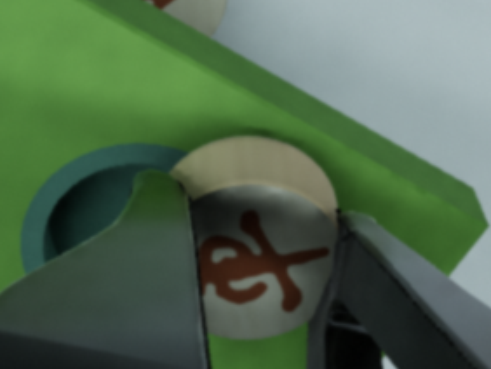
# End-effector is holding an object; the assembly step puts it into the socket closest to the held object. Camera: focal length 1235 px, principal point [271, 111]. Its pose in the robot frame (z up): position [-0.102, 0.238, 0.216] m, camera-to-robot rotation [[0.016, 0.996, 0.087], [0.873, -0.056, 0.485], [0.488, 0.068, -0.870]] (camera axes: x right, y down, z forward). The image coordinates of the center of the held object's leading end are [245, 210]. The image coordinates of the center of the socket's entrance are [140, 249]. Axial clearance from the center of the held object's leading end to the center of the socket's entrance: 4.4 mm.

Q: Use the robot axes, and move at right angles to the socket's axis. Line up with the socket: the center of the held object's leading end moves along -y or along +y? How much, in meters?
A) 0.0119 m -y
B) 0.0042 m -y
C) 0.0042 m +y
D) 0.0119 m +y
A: A

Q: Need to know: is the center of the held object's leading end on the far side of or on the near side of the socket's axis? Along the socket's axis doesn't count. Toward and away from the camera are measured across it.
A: near side

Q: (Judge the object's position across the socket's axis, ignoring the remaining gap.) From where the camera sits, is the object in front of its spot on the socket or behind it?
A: in front

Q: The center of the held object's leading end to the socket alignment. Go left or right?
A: left

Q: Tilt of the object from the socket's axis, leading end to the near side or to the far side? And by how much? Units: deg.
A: near side, 5 deg

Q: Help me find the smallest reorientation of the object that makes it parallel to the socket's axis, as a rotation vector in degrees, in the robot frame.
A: [0, -4, -2]

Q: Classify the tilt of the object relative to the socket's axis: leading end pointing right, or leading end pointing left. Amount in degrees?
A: 0 deg

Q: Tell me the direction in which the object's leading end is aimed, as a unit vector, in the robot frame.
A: [-0.42, 0.40, -0.82]

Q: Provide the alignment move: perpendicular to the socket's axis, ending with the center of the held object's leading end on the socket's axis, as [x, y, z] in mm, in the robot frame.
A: [7.9, -11.9, -9.1]

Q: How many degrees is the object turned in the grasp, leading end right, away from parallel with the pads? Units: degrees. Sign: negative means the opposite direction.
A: -1

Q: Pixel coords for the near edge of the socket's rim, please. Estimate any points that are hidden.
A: [140, 163]

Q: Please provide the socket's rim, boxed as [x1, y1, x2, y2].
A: [43, 164, 236, 329]

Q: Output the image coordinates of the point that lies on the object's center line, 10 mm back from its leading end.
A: [248, 254]

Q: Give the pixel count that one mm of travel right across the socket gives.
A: 7.1

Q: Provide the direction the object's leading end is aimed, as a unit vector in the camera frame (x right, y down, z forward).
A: [-0.06, -0.49, 0.87]

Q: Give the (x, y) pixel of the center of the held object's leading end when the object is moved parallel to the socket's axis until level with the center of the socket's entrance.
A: [244, 195]

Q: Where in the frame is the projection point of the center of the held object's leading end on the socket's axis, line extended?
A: [139, 266]

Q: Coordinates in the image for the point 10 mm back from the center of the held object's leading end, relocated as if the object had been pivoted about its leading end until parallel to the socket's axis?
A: [247, 249]
